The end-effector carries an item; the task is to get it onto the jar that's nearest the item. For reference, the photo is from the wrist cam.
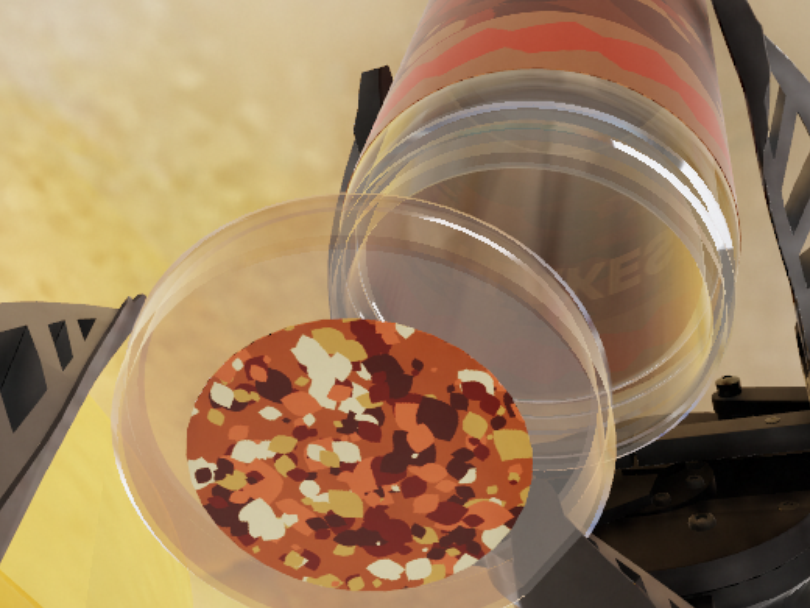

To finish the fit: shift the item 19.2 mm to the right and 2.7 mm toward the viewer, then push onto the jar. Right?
No. Tilt the item's rear end 7° to the left and 5° away from the viewer, pivoting on its leading end. Then make that move, and push it straight on.
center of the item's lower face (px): (363, 409)
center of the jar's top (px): (519, 331)
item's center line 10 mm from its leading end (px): (357, 455)
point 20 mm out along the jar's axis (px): (507, 418)
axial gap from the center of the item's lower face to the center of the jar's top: 21.9 mm
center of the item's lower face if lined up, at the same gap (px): (505, 427)
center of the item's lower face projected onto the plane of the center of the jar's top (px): (391, 316)
